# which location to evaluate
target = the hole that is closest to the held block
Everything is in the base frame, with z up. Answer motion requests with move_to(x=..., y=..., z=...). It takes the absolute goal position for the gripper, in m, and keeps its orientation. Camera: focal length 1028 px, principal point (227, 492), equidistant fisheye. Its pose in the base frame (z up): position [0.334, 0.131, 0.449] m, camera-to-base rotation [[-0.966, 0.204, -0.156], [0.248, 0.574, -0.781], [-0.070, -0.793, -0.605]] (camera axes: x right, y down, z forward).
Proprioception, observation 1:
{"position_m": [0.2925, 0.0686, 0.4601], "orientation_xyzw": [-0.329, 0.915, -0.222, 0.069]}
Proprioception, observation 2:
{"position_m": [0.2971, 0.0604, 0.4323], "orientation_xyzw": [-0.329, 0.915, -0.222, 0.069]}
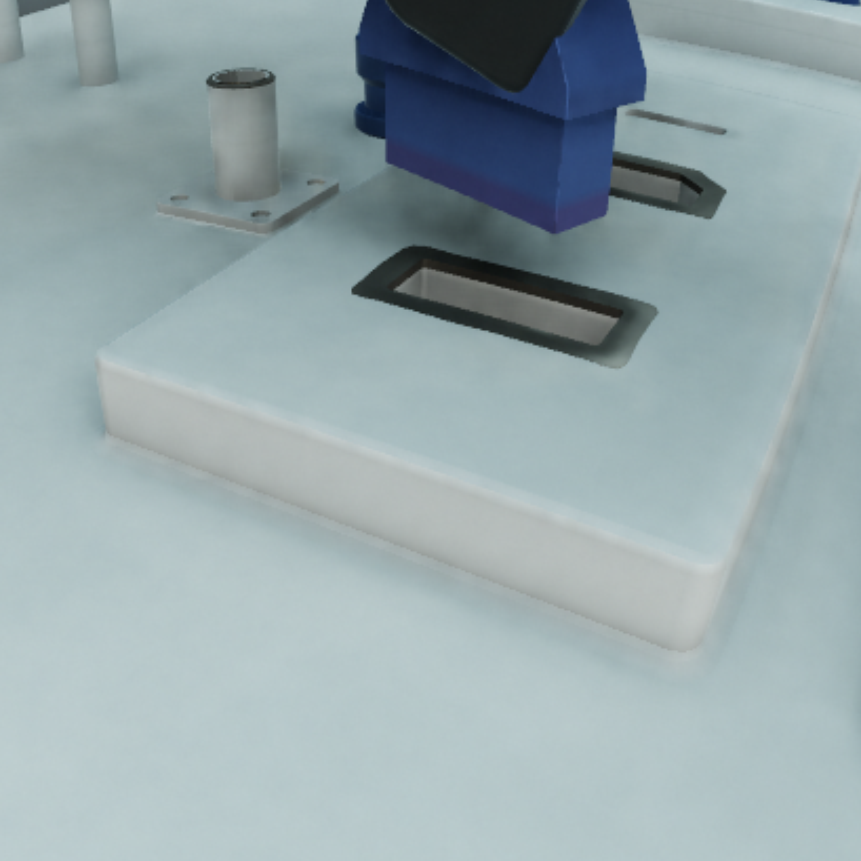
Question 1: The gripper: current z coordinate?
0.4323

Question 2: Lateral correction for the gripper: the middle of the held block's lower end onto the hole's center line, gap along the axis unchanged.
move_to(x=0.2963, y=0.0622, z=0.4323)

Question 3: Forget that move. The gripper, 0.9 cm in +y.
move_to(x=0.2971, y=0.0694, z=0.4323)
